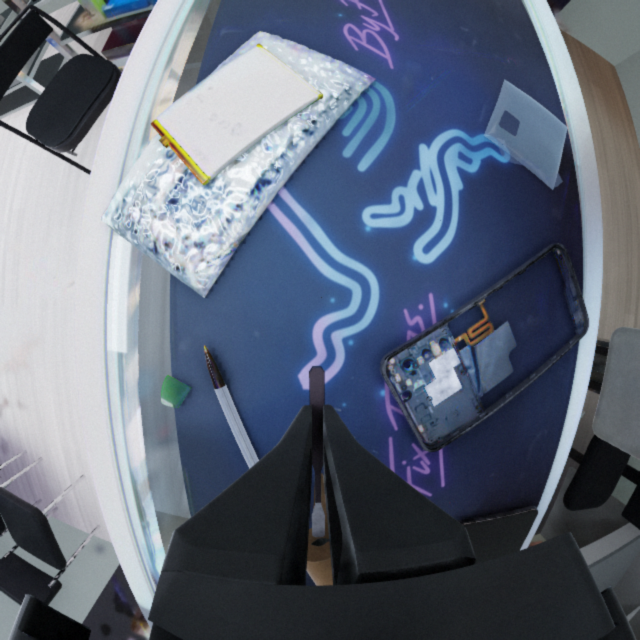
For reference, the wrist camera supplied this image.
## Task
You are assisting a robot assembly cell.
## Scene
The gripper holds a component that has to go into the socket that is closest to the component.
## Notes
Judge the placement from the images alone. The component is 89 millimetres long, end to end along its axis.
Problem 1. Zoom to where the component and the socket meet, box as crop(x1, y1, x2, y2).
crop(240, 480, 340, 580)
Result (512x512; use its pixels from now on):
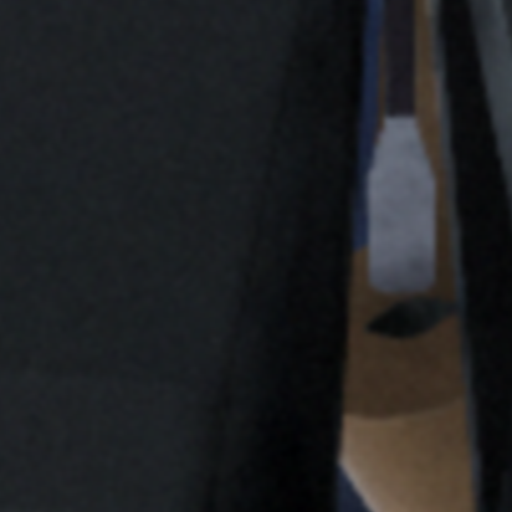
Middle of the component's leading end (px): [402, 291]
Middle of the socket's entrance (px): [411, 317]
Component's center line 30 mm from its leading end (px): [400, 72]
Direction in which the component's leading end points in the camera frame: [0.00, 0.98, 0.17]
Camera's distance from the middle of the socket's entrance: 16.3 cm
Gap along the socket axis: 2 mm
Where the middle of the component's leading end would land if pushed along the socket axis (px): [408, 303]
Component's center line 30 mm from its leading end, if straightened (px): [289, 69]
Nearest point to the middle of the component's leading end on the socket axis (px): [405, 306]
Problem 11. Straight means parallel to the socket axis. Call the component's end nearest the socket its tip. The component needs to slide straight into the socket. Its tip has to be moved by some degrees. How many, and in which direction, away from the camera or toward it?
10 degrees, toward the camera.
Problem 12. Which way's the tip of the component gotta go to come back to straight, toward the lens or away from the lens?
Toward
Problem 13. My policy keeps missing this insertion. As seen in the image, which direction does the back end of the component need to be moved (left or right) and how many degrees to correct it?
Left, 16 degrees
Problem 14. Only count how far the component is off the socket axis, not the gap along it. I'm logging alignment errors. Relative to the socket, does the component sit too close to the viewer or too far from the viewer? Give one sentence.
It sits too far from the viewer.
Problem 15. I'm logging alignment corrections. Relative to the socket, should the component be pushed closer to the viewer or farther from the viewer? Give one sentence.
It should be pushed closer to the viewer.
